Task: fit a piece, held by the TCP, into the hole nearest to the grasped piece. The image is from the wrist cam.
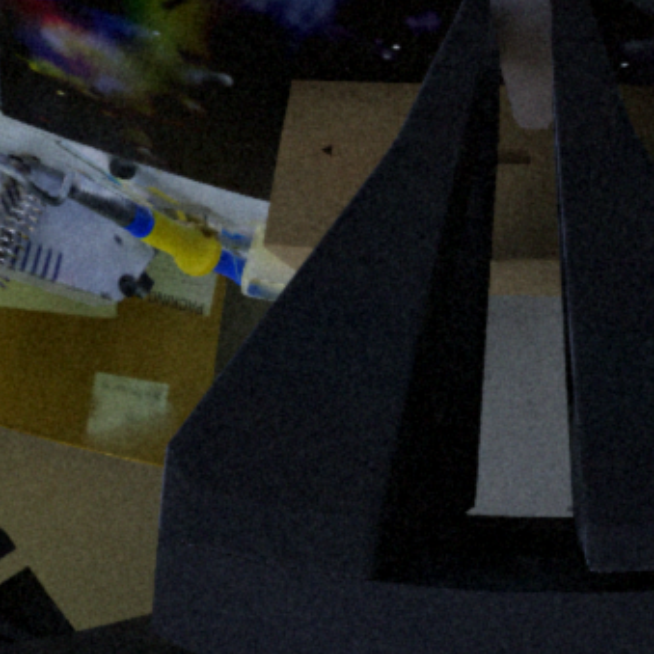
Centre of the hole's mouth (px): [508, 156]
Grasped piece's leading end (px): [534, 123]
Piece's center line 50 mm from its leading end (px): [523, 15]
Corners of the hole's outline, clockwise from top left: [487, 148], [530, 148], [529, 164], [486, 164]
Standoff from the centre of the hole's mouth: 10.5 mm
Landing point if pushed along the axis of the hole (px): [535, 142]
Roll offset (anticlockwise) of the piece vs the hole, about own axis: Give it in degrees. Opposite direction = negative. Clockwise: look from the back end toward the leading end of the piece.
0.4
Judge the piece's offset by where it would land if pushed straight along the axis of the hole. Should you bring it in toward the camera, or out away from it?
In toward the camera
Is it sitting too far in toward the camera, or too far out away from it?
Too far out away from it
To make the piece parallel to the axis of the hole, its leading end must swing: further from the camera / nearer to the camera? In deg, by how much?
Nearer, 5.8°
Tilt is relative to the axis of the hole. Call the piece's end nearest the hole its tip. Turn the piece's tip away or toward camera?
toward
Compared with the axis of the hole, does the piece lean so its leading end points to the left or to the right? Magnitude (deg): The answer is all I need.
Right, 1.2°
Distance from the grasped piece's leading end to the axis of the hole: 6.8 mm
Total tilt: 5.9°
